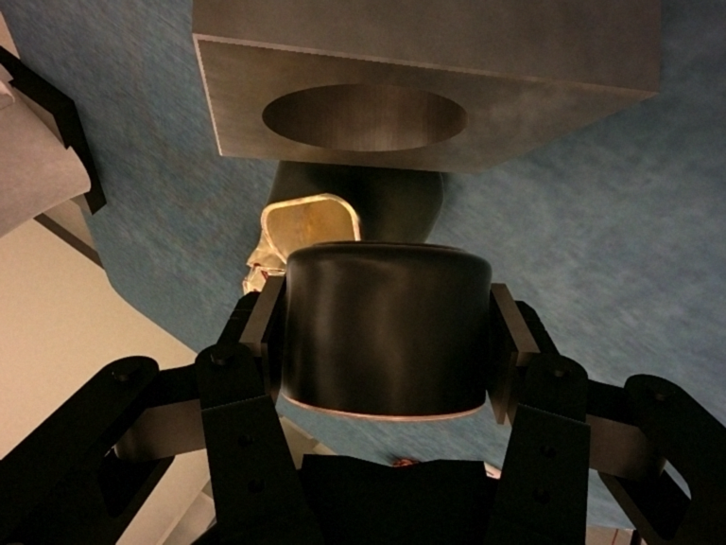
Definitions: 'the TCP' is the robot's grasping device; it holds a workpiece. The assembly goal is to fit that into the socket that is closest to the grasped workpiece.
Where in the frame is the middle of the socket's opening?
(365, 124)
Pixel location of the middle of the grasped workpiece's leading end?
(388, 249)
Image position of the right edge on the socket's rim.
(466, 125)
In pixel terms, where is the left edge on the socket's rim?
(264, 123)
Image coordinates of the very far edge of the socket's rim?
(367, 151)
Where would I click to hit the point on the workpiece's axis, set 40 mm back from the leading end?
(382, 391)
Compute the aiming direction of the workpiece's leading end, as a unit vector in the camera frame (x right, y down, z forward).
[0.04, -1.00, 0.04]
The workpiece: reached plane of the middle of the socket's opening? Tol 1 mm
No
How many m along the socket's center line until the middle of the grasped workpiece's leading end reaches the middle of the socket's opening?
0.0355 m
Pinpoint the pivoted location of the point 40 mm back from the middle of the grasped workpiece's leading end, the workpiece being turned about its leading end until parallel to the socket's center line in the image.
(386, 390)
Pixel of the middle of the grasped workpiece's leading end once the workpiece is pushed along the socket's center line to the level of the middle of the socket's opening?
(391, 124)
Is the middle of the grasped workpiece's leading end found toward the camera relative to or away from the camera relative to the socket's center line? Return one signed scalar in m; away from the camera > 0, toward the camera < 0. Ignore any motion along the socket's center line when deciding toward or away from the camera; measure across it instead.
-0.0004
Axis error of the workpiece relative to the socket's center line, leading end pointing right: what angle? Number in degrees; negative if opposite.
2
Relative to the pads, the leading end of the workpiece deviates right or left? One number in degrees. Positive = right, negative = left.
1
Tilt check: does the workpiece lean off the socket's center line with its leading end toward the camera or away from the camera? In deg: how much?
Away, 2°
